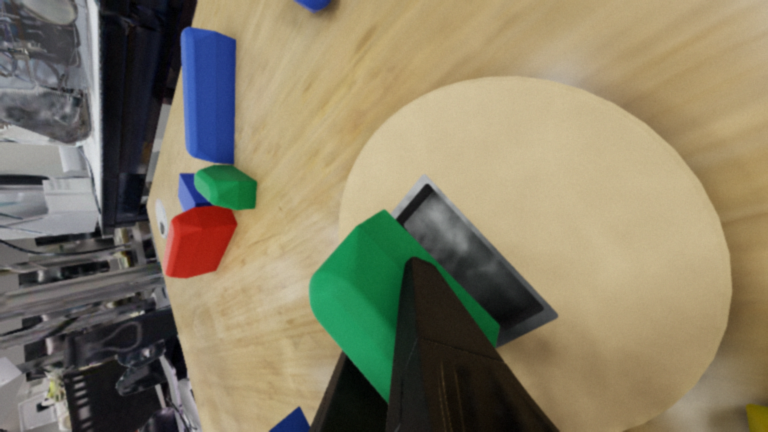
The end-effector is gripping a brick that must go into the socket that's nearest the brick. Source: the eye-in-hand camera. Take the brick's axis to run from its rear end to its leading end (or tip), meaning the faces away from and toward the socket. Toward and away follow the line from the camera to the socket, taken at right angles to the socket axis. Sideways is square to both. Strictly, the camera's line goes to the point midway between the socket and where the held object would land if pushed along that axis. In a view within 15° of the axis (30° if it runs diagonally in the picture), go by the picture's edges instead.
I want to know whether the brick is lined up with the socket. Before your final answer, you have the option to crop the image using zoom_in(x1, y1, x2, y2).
zoom_in(200, 52, 580, 432)
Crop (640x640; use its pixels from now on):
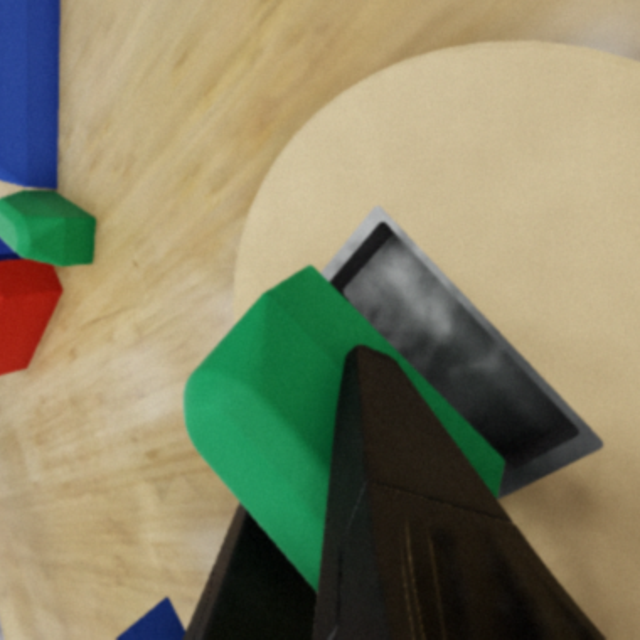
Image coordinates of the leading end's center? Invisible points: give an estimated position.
(365, 387)
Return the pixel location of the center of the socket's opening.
(423, 353)
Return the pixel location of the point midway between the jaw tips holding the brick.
(328, 393)
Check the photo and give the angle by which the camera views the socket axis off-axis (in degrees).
28.3 degrees
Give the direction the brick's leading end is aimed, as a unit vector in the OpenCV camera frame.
[0.52, -0.35, 0.78]
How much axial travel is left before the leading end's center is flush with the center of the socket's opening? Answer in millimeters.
11 mm
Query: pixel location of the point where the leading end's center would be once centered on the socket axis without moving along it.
(406, 365)
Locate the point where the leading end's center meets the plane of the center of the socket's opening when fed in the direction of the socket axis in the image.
(384, 375)
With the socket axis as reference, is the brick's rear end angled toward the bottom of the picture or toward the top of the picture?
Down
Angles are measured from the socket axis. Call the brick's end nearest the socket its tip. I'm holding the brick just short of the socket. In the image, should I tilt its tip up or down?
Down
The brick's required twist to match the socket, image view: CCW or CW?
CCW
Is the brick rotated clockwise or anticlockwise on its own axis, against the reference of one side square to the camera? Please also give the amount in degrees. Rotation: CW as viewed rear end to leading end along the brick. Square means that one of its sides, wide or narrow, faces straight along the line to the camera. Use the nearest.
Clockwise, 11.1 degrees
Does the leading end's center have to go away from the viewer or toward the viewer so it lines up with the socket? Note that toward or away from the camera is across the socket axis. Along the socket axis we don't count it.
Toward
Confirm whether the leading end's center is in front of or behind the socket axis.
Behind
